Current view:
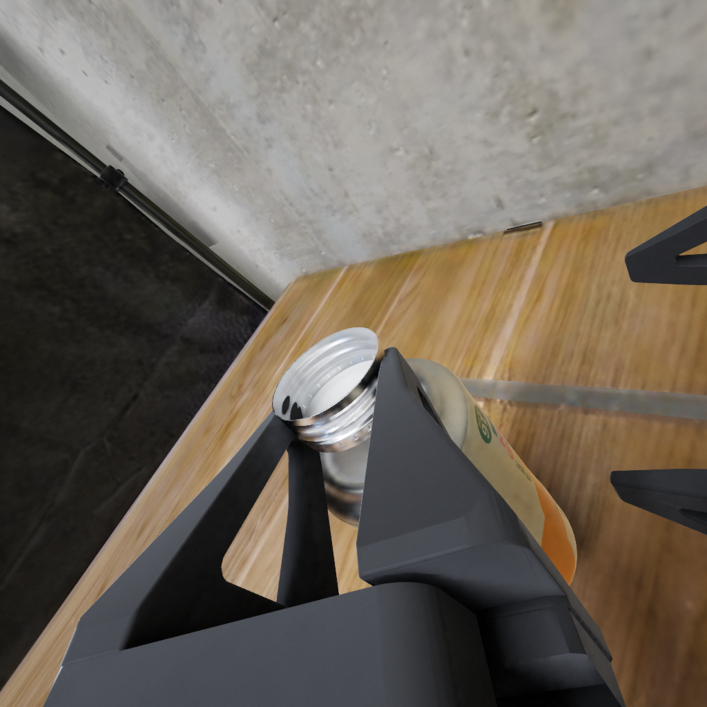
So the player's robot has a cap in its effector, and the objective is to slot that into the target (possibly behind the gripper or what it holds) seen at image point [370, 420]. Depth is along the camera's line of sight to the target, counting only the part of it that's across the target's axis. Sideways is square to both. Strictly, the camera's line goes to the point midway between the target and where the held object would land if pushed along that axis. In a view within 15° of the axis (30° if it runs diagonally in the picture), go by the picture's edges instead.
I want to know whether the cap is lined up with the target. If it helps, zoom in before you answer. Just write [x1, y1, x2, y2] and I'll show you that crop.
[250, 360, 500, 610]
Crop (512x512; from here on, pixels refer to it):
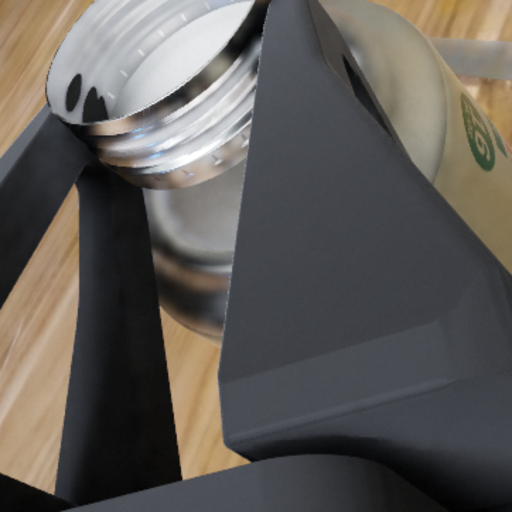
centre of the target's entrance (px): [247, 124]
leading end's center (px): [210, 94]
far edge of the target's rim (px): [189, 74]
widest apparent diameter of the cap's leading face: 236 px
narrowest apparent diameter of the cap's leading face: 135 px
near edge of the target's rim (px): [322, 191]
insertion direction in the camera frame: [0.59, 0.59, 0.55]
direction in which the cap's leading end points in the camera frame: [0.53, 0.70, 0.48]
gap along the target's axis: 14 mm
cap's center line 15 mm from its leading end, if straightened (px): [150, 41]
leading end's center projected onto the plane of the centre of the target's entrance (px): [258, 136]
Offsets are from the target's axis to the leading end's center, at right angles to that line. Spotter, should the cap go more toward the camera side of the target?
No
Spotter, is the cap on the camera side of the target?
Yes
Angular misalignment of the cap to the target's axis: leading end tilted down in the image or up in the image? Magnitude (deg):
down, 7°
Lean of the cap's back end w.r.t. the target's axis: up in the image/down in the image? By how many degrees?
up, 7°
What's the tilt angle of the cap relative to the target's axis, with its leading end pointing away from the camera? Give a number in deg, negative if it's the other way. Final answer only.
-4
